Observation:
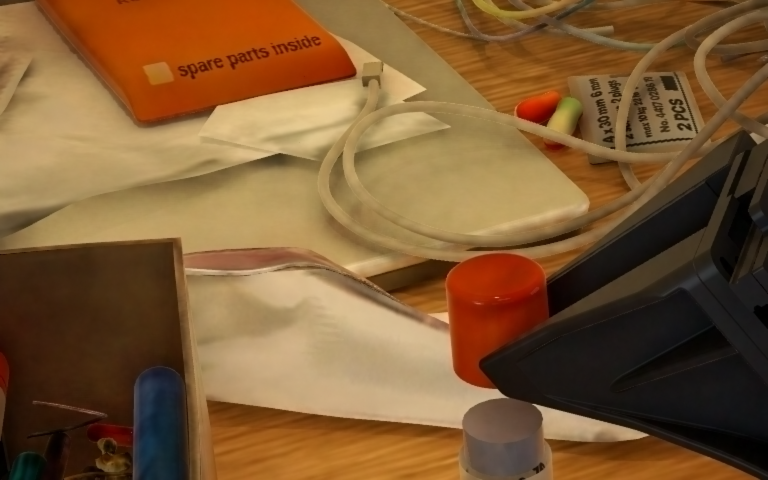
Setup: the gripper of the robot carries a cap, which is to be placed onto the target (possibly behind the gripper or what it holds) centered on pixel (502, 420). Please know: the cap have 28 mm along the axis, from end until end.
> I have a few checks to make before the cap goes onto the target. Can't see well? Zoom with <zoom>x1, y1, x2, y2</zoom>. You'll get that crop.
<zoom>350, 210, 620, 480</zoom>
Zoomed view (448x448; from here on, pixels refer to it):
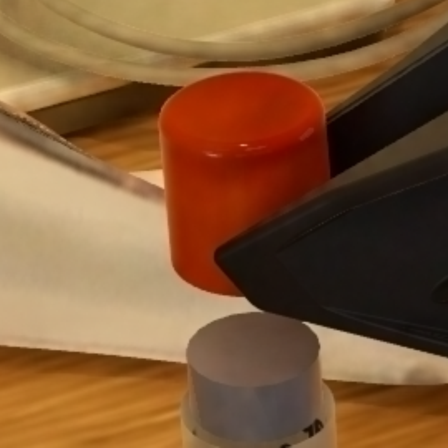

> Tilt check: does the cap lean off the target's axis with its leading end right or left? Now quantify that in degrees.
Right, 1.0 degrees

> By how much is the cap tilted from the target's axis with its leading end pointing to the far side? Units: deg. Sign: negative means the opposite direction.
-1.5

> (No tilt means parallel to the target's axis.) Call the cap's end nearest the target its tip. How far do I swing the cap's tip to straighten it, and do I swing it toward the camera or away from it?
1.5°, away from the camera

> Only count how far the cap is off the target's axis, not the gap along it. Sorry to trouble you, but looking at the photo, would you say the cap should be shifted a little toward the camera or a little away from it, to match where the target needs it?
toward

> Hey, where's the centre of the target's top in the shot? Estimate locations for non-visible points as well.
(252, 348)

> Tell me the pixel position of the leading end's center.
(253, 254)

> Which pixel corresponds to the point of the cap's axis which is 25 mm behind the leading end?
(243, 119)

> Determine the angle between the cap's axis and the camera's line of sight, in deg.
59.0 degrees

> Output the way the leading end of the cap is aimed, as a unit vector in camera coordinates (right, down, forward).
[0.09, 0.88, 0.47]

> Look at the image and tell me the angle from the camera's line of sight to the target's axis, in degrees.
56.1 degrees

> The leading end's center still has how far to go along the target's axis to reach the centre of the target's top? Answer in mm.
16.0 mm

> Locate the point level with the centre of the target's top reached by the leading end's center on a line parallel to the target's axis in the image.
(258, 336)
